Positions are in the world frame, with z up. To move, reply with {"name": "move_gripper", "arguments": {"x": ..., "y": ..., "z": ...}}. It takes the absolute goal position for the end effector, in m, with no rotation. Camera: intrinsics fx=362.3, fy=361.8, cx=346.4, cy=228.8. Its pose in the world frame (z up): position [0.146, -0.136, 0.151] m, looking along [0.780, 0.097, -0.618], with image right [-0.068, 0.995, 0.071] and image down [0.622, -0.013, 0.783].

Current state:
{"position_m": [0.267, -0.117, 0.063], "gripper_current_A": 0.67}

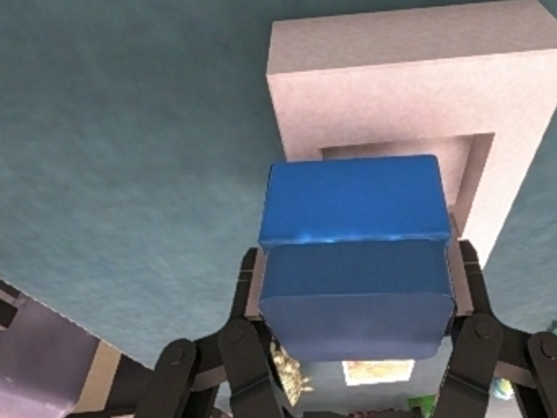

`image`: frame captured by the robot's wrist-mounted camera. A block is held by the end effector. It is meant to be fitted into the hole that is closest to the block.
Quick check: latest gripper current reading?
0.67 A
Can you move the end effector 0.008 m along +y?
{"name": "move_gripper", "arguments": {"x": 0.267, "y": -0.109, "z": 0.063}}
